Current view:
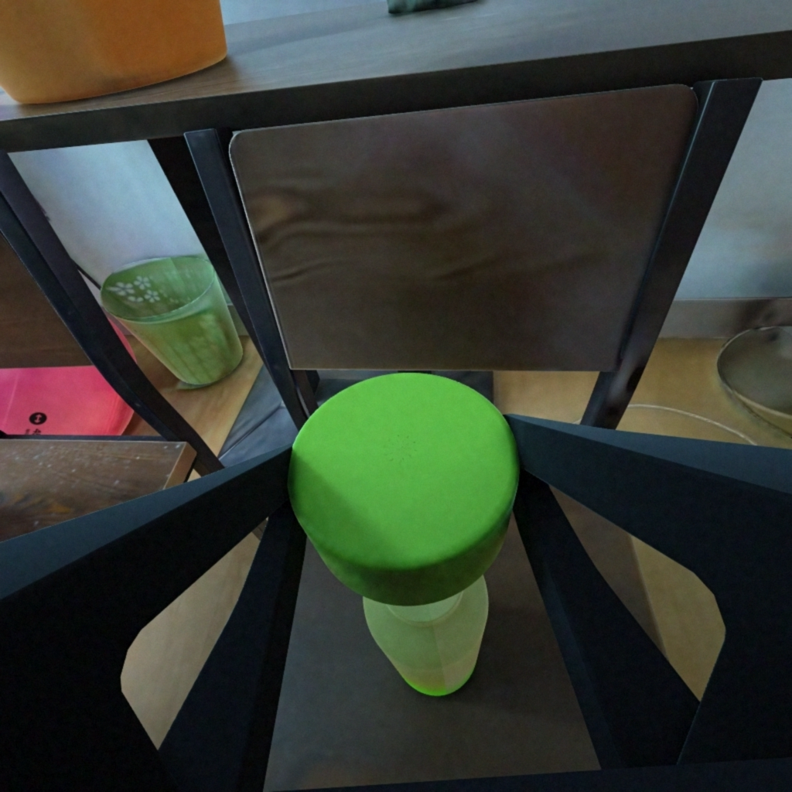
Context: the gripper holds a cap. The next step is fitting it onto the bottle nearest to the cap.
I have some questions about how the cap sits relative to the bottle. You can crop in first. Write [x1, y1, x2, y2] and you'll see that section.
[160, 332, 620, 792]
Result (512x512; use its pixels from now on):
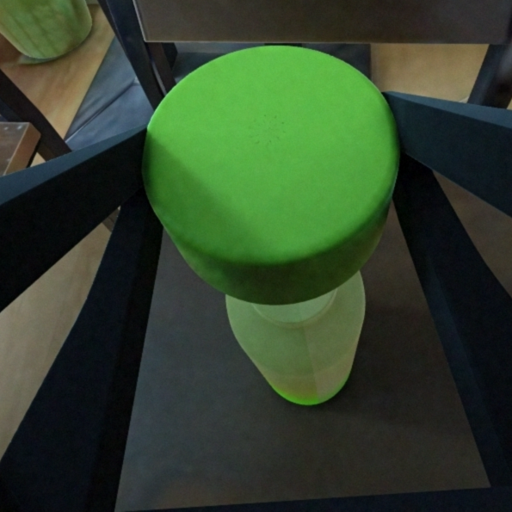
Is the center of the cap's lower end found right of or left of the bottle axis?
Right
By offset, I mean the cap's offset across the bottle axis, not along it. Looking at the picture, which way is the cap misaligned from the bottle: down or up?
Down
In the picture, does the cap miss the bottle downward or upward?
It misses downward in the picture.
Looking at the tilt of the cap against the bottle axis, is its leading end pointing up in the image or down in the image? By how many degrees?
3° down
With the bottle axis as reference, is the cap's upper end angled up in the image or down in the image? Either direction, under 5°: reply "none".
none
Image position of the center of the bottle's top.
[289, 268]
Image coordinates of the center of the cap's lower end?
[276, 188]
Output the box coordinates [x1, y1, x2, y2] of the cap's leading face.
[169, 104, 387, 306]
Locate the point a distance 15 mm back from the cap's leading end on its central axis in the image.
[270, 150]
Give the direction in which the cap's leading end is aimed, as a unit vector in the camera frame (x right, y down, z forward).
[0.10, 0.69, 0.72]
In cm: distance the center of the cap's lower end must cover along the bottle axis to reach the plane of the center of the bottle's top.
10.64 cm
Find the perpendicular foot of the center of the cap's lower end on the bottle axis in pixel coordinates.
[262, 135]
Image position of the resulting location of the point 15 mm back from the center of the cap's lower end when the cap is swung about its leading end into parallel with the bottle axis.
[269, 154]
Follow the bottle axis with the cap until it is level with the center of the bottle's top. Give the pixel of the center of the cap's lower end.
[298, 304]
